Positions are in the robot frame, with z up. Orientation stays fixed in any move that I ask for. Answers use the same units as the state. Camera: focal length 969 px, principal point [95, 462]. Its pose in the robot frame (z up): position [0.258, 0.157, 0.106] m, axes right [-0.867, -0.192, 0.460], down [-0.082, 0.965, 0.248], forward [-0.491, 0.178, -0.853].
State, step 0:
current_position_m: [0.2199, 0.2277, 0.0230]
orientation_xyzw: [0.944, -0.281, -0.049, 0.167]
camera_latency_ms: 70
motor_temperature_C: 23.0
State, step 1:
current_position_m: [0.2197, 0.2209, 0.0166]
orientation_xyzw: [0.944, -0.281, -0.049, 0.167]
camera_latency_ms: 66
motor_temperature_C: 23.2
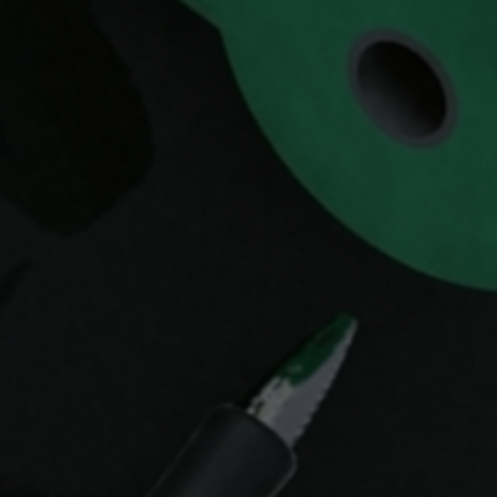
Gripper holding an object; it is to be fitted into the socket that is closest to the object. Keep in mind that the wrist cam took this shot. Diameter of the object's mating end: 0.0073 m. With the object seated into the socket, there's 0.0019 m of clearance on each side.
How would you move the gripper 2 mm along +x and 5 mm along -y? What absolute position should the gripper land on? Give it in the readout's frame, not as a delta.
[0.2217, 0.2159, 0.0166]

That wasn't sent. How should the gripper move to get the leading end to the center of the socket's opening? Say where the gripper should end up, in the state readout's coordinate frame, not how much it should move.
[0.2278, 0.1976, 0.0251]
